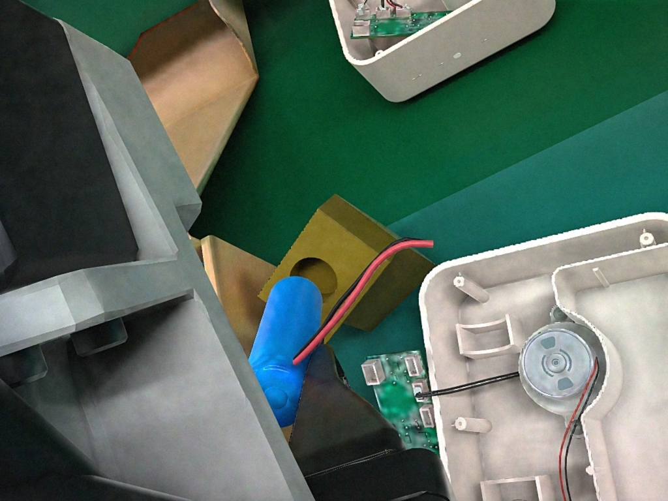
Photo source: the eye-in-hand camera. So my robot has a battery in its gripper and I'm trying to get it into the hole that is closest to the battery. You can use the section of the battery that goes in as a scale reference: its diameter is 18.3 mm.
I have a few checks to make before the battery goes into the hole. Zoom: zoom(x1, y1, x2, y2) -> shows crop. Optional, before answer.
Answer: zoom(120, 180, 370, 430)
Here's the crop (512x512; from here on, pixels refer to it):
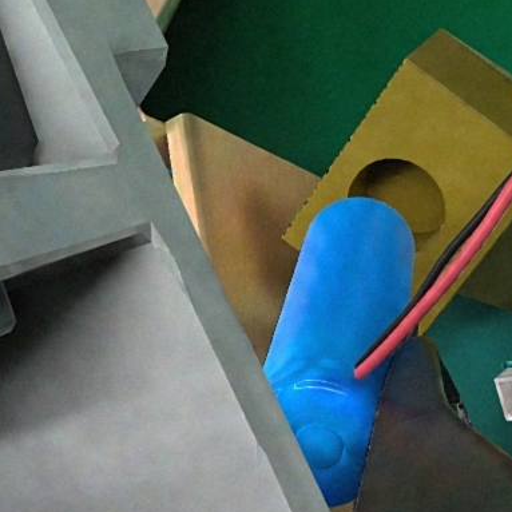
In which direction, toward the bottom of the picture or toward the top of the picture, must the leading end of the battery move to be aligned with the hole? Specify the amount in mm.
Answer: Down, 4 mm
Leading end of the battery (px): (360, 246)
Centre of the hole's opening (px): (396, 207)
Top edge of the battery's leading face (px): (359, 194)
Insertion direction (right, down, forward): [0.26, -0.30, 0.92]
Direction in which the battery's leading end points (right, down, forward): [0.02, -0.30, 0.95]
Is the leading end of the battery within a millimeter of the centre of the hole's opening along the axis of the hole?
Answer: No
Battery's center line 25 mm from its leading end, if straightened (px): (307, 308)
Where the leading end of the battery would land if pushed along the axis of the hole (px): (409, 189)
